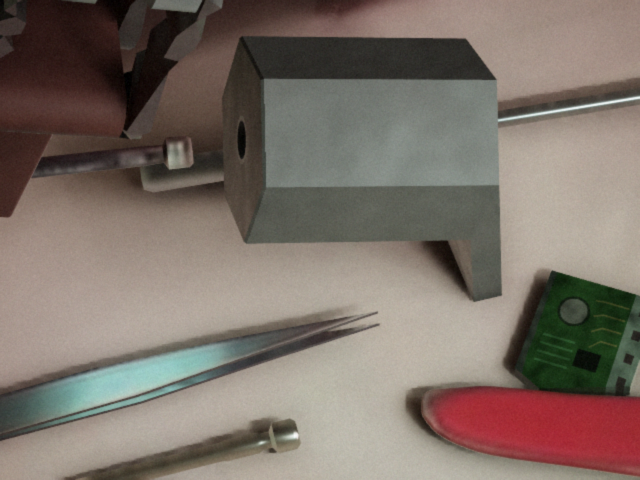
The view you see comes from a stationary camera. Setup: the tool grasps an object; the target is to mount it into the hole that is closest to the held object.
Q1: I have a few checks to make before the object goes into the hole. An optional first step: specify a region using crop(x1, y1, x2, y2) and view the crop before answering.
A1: crop(60, 10, 350, 300)
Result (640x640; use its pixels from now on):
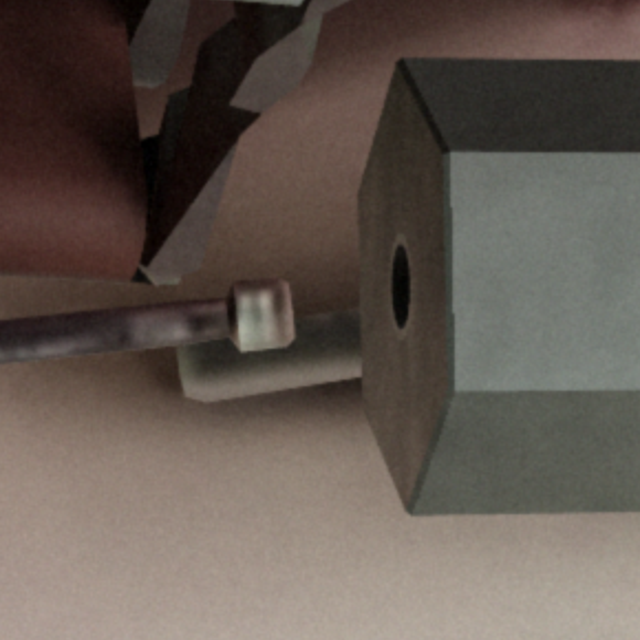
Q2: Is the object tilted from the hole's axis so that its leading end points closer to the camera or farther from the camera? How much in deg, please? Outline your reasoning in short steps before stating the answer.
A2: If it were straight, the object would be seen about 79° from end-on
It's seen about 88° from end-on
Its tail end leans 88 - 79 = 9° farther from the camera, so its leading end points closer to the camera
Final answer: closer, 9 deg
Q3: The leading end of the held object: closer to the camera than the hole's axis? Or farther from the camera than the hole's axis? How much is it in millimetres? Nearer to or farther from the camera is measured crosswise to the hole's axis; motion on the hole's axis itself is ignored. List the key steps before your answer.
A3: Leading end at [291, 310], hole at [400, 286]
Gap along the axis ≈ 10.5 mm
Pushed straight in, it lands at [404, 310]
Its miss has a component of 3.7 px closer to the camera
Scale that way ≈ 2.4 px/mm
Offset = 3.7 / 2.4 = 1.5 mm
Final answer: closer, 1.5 mm
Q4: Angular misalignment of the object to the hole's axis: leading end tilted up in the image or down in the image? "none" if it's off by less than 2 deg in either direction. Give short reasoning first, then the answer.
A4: Leading end at [291, 310]
20 mm back along its center line: [70, 334]
If it were straight, that would be at [71, 311]
The difference has a component of 23.4 px down in the image
At about 11.17 px/mm, that's 23.4 / 11.17 = 2.1 mm
Its tail end leans asin(2.1 / 20) = 6° that way, so its leading end points up in the image
Final answer: up
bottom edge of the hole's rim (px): [401, 329]
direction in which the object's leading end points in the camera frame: [0.99, -0.11, 0.09]
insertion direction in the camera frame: [0.97, -0.02, 0.26]
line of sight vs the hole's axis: 77 deg
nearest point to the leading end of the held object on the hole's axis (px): [287, 286]
